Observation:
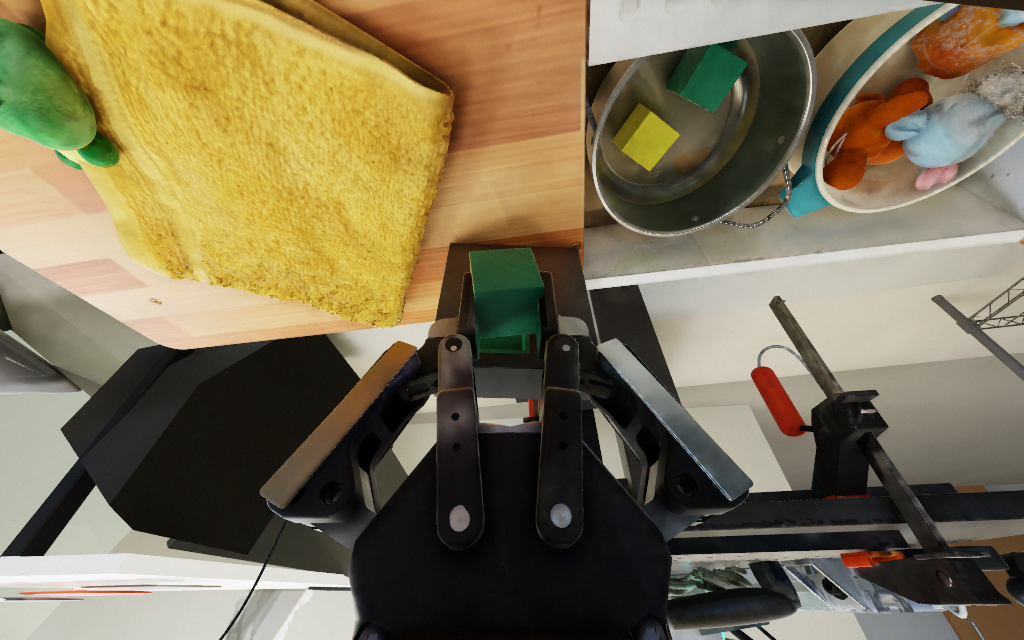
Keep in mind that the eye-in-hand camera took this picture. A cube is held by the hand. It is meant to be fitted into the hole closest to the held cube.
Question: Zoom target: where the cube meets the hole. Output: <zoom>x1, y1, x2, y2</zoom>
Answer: <zoom>410, 230, 580, 400</zoom>
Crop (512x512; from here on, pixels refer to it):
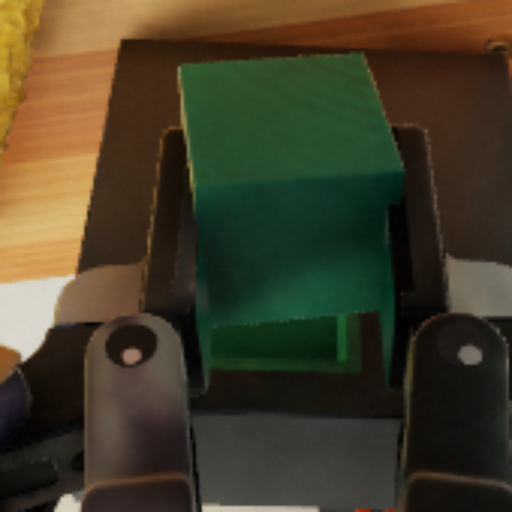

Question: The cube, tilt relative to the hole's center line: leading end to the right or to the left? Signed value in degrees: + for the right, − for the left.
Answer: 1

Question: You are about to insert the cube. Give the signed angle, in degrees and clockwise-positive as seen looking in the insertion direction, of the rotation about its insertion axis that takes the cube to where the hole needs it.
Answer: +9°

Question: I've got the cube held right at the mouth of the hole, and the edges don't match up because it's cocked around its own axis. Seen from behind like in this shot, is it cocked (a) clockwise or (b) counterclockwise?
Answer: b

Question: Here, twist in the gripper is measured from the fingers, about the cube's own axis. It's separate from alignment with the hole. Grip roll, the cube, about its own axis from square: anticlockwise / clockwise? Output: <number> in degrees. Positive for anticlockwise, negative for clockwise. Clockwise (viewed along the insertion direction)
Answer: 8

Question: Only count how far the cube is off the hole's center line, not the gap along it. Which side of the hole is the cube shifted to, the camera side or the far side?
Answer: The camera side, 6 mm.

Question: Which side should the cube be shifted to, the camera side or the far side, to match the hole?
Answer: The far side, 6 mm.

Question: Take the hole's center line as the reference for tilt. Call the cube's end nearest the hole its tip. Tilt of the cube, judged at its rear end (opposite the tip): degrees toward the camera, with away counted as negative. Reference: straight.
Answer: -4°

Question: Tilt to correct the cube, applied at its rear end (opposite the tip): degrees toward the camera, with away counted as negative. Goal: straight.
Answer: 4°
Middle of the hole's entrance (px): (259, 287)
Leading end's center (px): (282, 255)
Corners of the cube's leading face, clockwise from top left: (187, 203), (351, 190), (386, 311), (202, 330)
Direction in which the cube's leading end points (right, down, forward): [-0.04, 0.69, 0.72]
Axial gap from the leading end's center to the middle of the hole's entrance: 16 mm
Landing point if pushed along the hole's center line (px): (279, 313)
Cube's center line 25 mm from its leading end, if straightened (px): (288, 144)
